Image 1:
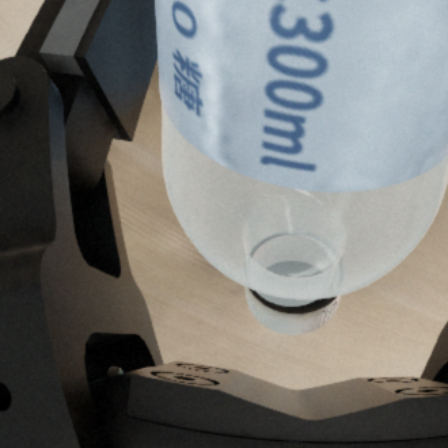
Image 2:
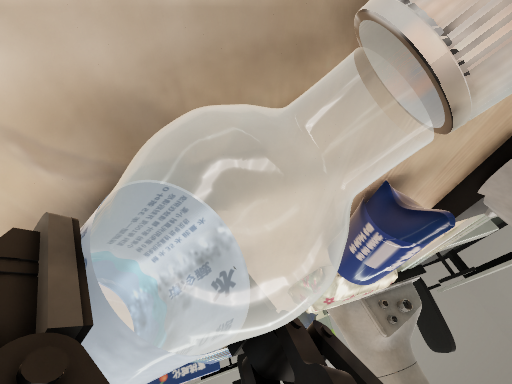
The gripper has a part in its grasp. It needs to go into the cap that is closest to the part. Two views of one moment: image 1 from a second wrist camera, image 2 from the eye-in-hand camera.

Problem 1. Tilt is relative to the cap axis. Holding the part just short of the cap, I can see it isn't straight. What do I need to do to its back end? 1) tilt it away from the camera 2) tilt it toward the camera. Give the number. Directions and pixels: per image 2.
1
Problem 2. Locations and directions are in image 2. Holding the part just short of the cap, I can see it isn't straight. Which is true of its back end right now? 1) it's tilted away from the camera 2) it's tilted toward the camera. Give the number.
2
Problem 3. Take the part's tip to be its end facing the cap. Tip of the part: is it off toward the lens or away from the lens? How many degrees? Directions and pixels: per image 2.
Away from the lens, 3.4°
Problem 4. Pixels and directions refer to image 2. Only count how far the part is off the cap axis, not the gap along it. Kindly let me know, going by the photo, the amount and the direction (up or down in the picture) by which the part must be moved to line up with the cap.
Up, 2.4 mm
